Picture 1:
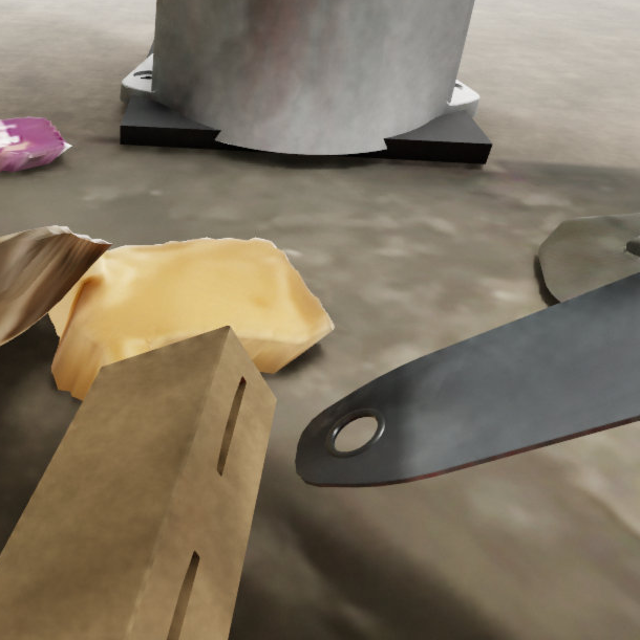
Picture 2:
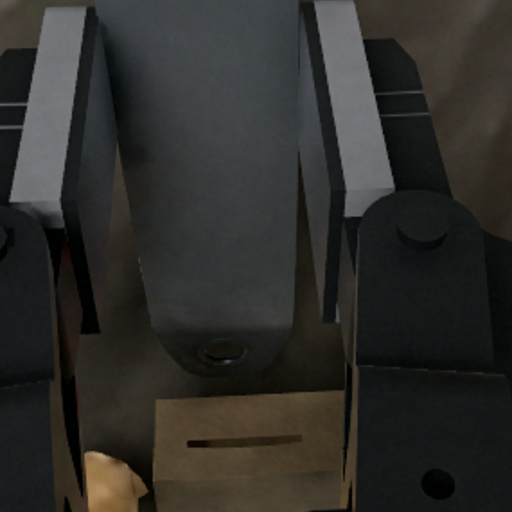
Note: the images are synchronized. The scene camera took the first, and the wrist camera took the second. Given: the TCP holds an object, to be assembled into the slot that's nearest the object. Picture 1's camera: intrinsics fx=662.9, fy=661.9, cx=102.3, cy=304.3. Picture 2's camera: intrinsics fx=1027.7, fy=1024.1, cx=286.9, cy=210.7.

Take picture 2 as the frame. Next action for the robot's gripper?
Swing the object's tail end 9° away from the viewer, pivoting on its leading end. Move the object 3 mm to the right and 12 mm toward the viewer. Then slide it straight in.
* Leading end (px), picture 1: (297, 454)
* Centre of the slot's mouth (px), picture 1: (231, 421)
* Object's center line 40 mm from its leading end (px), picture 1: (552, 368)
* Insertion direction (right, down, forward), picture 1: [-0.77, 0.31, 0.56]
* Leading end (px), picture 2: (227, 375)
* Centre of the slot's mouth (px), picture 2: (244, 442)
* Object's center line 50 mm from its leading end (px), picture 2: (216, 234)
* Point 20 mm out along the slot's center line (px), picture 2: (243, 383)
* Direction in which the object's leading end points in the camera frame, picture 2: [-0.01, 0.59, 0.81]
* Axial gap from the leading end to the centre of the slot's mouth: 5 mm
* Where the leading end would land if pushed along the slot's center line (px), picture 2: (228, 391)
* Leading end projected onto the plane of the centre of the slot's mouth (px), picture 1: (268, 459)
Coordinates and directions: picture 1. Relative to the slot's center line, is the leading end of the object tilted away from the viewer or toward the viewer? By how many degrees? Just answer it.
Away, 5°
